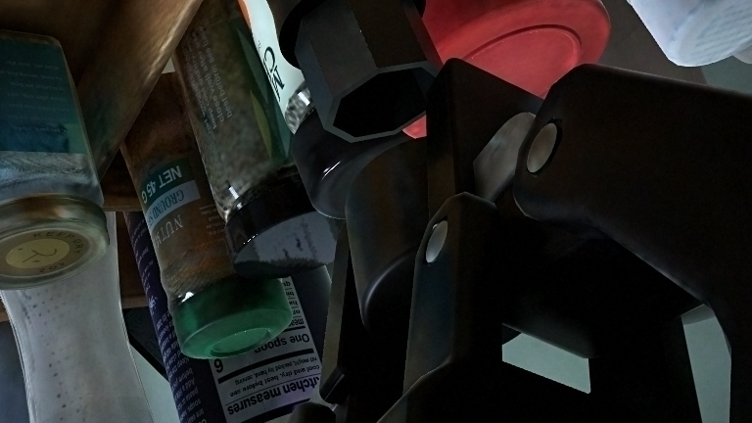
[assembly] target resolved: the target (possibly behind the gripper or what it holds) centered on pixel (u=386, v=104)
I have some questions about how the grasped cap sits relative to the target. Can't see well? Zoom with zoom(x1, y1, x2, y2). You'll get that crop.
zoom(230, 0, 570, 340)
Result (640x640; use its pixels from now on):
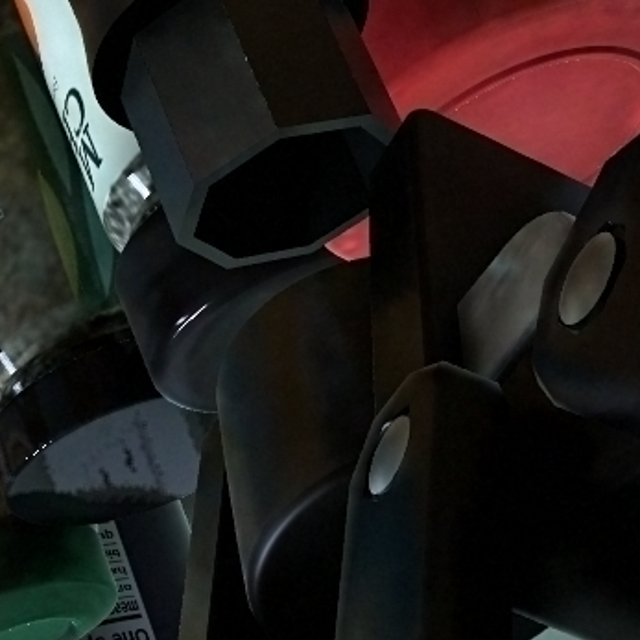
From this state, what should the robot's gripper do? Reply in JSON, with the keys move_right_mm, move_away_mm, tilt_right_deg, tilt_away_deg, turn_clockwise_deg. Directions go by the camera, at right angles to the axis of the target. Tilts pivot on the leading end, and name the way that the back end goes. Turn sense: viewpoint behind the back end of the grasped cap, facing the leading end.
{"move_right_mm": -0.1, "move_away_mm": -0.1, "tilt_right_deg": 5, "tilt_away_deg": 22, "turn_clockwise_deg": 0}
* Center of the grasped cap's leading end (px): (375, 379)
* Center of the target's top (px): (295, 196)
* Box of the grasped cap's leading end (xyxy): [215, 252, 533, 490]
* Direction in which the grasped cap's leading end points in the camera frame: [-0.16, -0.69, 0.71]
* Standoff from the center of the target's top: 18.4 mm
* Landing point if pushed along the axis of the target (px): (296, 196)
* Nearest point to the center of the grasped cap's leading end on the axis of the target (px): (374, 379)
